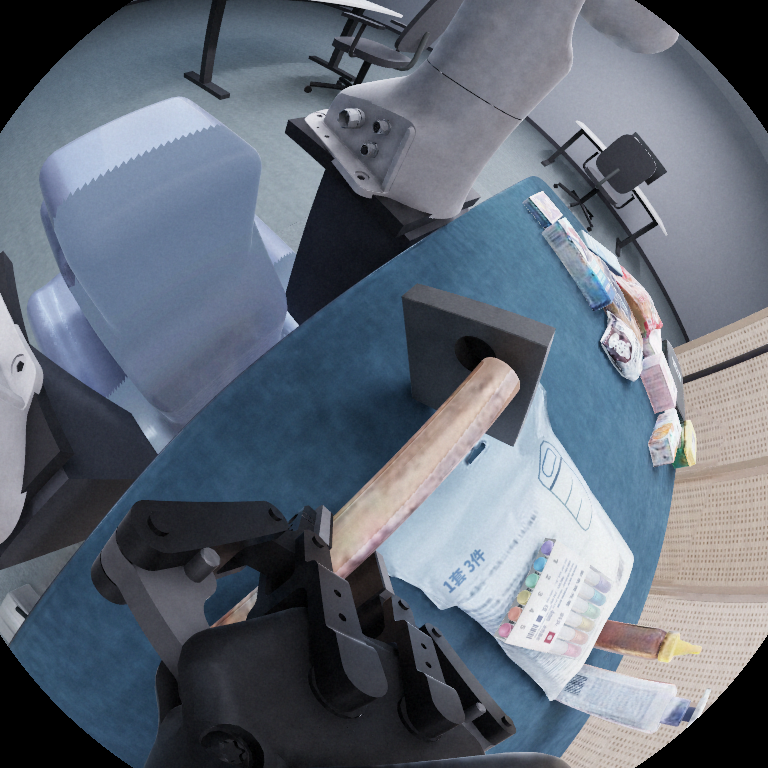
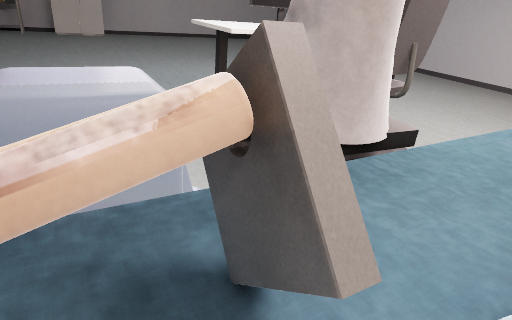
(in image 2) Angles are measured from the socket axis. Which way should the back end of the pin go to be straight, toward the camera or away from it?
Toward the camera, by 6°.
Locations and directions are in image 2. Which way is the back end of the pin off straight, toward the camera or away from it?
Away from the camera, by 6°.
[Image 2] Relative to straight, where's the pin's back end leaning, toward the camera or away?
It's leaning away from the camera.
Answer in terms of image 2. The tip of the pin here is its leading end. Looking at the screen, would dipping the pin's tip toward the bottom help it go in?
Yes
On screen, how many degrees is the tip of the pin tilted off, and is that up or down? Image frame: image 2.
15°, up
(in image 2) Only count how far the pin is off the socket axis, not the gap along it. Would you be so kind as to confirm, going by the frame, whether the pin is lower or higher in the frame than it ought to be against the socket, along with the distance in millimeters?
Higher, 9 mm
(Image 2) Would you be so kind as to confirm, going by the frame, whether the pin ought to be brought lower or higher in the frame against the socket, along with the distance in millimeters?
Lower, 9 mm
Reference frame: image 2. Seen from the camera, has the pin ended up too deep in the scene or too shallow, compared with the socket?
Too shallow
